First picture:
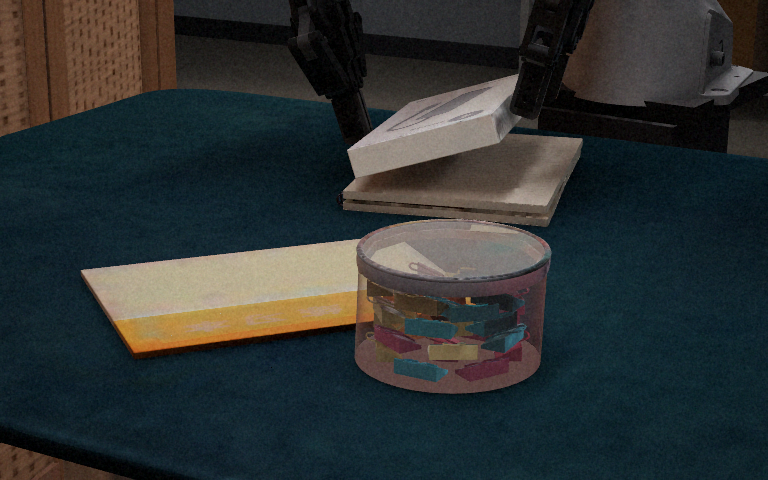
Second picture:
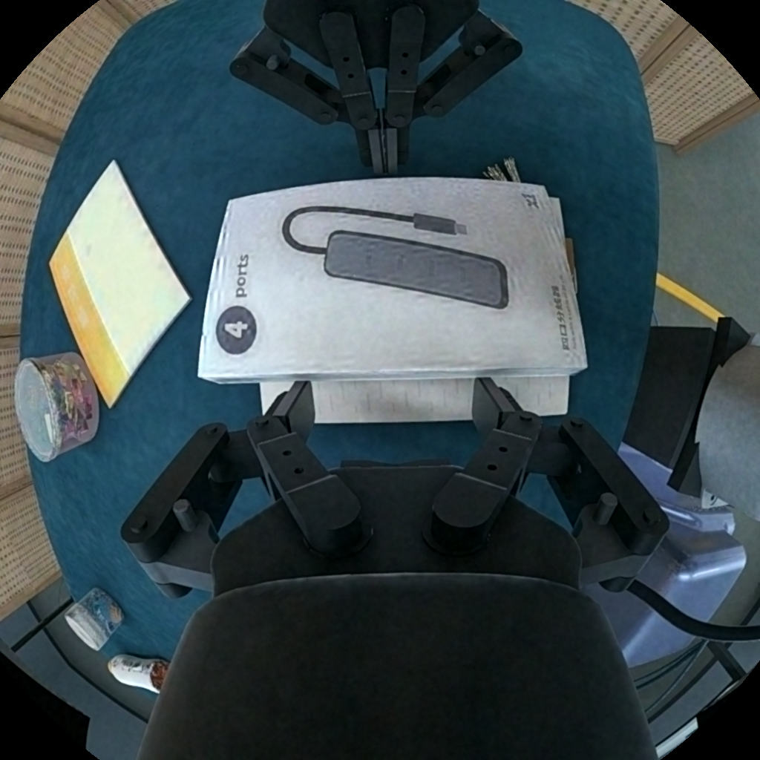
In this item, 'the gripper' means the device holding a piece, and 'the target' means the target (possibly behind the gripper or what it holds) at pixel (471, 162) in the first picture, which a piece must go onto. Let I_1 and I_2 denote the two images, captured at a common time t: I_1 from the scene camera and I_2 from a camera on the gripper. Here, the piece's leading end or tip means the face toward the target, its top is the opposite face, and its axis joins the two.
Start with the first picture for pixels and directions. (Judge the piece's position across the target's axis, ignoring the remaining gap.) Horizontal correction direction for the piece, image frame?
right

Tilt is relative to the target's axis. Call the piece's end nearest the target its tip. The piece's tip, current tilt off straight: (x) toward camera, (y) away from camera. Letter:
x

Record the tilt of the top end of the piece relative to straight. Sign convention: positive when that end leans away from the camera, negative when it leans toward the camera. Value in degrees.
5°

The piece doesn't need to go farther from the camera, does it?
Yes, it does.

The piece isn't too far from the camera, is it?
No, it isn't.

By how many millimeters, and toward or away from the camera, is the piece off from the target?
8.9 mm toward the camera.

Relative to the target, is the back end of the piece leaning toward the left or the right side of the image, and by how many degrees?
Toward the left side, 17 degrees

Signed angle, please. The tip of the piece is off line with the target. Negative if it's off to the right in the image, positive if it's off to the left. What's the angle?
-17°
